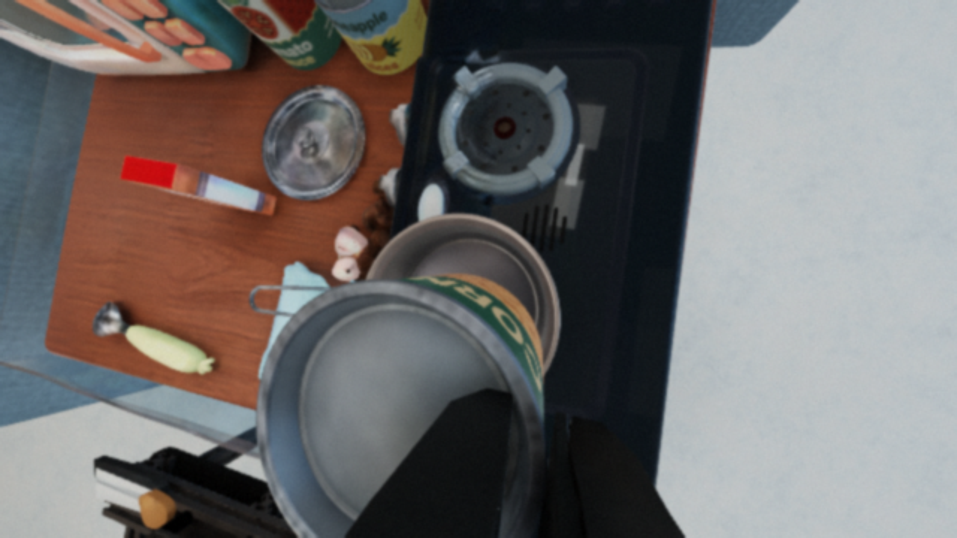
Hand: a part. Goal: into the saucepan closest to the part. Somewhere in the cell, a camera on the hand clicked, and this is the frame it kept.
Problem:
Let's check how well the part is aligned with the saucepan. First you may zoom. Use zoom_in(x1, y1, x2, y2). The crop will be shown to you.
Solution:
zoom_in(220, 68, 690, 538)
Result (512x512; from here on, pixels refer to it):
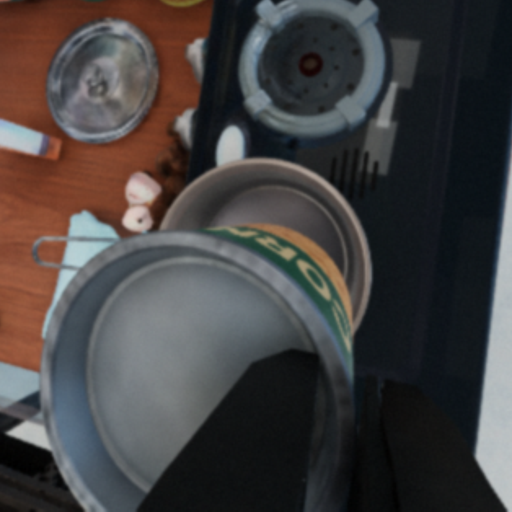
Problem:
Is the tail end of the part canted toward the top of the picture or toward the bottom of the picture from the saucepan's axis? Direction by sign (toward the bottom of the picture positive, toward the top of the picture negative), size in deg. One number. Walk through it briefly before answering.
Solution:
Leading end at [260, 312]
50 mm back along its center line: [190, 390]
If it were straight, that would be at [200, 373]
The difference has a component of 18.4 px toward the bottom of the picture
At about 4.95 px/mm, that's 18.4 / 4.95 = 3.7 mm
Its tail end leans asin(3.7 / 50) = 4° that way, so its leading end points toward the top of the picture
=> +4
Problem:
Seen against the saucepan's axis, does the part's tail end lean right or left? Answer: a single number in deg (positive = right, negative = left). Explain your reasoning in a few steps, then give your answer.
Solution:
Leading end at [260, 312]
50 mm back along its center line: [190, 390]
If it were straight, that would be at [200, 373]
The difference has a component of 10.2 px left
At about 4.52 px/mm, that's 10.2 / 4.52 = 2.3 mm
Its tail end leans asin(2.3 / 50) = 3° that way, so its leading end points right
=> -3
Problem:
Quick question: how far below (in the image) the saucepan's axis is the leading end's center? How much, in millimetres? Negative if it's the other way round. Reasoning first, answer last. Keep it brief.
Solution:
Leading end at [260, 312], saucepan at [255, 270]
Gap along the axis ≈ 17.7 mm
Pushed straight in, it lands at [270, 301]
Its miss has a component of 30.7 px toward the bottom of the picture
Scale that way ≈ 2.35 px/mm
Offset = 30.7 / 2.35 = 13.1 mm
=> +13.1
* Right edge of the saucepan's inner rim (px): [363, 272]
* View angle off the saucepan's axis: 17 degrees
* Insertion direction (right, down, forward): [0.18, 0.05, 0.98]
